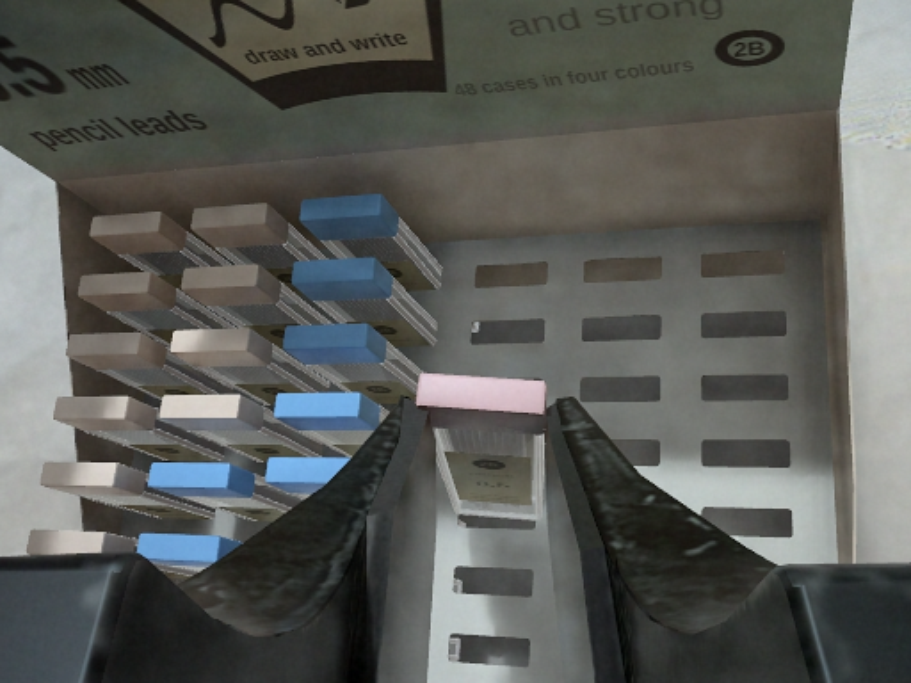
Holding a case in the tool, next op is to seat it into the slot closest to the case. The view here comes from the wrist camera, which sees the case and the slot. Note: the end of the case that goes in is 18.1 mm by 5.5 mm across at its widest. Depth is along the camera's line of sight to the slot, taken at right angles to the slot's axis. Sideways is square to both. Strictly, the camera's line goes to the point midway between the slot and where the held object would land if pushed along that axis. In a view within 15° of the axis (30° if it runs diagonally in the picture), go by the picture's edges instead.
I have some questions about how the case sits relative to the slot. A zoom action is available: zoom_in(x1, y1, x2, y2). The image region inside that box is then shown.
zoom_in(270, 290, 600, 620)
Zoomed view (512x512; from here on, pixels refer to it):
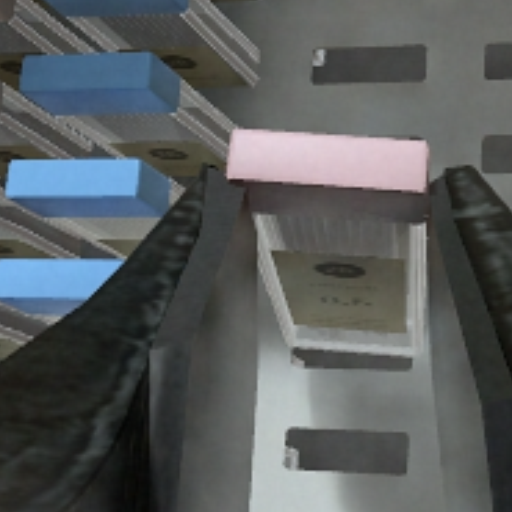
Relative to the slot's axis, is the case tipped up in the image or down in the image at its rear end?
Up
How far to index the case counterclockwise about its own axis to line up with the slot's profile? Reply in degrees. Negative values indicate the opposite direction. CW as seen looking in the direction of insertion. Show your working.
Across its leading end, its midline runs from (288, 328) to (423, 339)
Matched to the slot, that would run from (288, 329) to (423, 338)
So it's rolled about 1° clockwise
Answer: 1
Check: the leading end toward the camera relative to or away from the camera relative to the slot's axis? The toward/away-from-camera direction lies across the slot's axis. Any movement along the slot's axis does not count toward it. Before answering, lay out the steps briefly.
Leading end at (355, 333), slot at (351, 348)
Gap along the axis ≈ 9.4 mm
Pushed straight in, it lands at (373, 344)
Its miss has a component of 16.1 px toward the camera
Scale that way ≈ 6.89 px/mm
Offset = 16.1 / 6.89 = 2.3 mm
Answer: Toward
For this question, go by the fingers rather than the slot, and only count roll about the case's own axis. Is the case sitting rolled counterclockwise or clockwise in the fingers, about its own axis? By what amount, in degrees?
Clockwise, 6°
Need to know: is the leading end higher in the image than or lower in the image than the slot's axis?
Higher
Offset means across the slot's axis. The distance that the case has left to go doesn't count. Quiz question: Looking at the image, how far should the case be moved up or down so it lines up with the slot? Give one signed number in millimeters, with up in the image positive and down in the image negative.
-2.0 mm
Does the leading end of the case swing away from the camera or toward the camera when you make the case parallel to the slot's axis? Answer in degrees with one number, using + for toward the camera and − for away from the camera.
10
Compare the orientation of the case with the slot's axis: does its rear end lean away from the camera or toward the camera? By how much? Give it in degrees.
Toward, 10°
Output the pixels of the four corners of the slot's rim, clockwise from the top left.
(292, 326), (414, 329), (412, 372), (290, 368)
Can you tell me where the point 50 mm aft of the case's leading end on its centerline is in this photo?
(339, 230)
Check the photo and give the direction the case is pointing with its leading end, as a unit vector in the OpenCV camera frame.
[0.07, 0.37, 0.93]
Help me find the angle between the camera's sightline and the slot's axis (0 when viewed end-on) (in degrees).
18°
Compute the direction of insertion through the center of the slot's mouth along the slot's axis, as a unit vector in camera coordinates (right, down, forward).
[0.30, 0.31, 0.90]
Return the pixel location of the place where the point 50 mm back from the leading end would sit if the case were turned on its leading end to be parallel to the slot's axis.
(231, 255)
